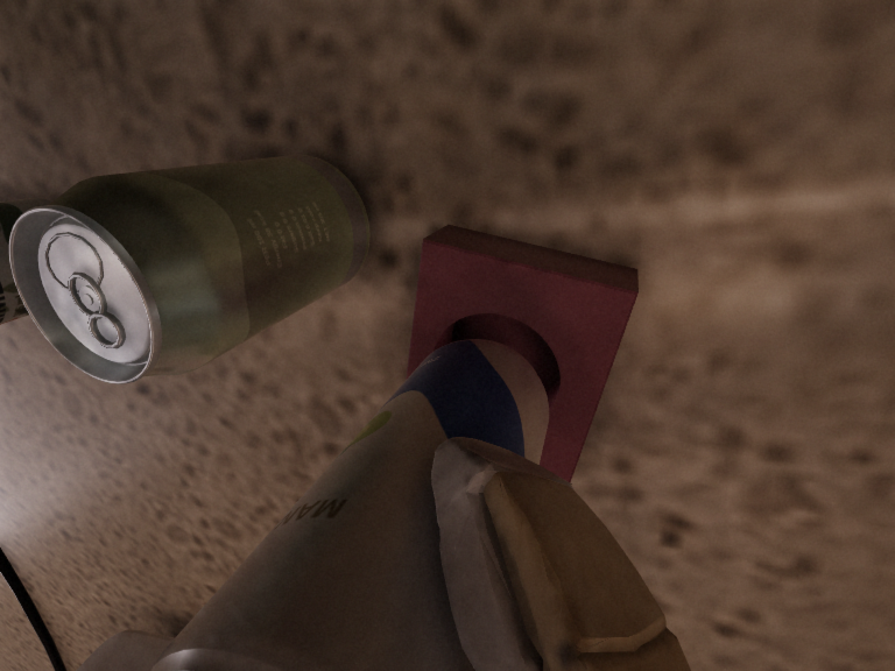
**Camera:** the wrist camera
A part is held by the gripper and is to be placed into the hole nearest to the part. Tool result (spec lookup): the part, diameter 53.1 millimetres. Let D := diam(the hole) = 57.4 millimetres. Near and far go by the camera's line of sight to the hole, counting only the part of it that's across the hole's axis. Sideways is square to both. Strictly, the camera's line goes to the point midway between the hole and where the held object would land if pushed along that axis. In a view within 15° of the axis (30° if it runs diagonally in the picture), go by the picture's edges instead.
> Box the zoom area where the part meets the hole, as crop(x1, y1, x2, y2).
crop(200, 171, 700, 671)
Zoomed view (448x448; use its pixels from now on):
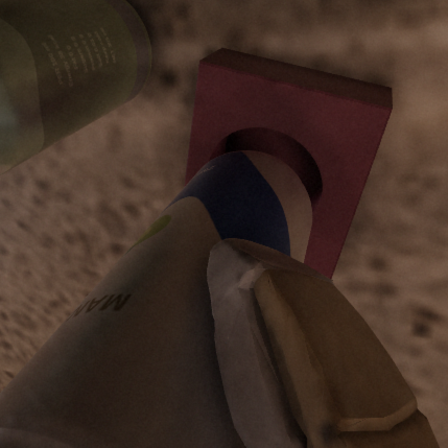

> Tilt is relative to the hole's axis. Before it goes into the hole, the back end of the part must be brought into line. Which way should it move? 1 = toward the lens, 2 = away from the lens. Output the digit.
2

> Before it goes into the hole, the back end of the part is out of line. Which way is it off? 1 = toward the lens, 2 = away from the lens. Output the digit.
1

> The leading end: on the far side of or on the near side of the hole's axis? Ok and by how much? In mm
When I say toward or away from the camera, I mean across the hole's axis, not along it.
3 mm to the near side

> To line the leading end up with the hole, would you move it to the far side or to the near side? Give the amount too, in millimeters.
3 mm to the far side
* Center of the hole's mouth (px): [262, 182]
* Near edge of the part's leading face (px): [277, 156]
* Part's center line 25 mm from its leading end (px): [238, 229]
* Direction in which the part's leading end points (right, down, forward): [0.30, -0.34, 0.89]
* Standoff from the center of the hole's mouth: 21 mm
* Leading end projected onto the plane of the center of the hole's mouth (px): [265, 178]
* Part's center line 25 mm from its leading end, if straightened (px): [236, 232]
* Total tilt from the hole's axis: 4 degrees
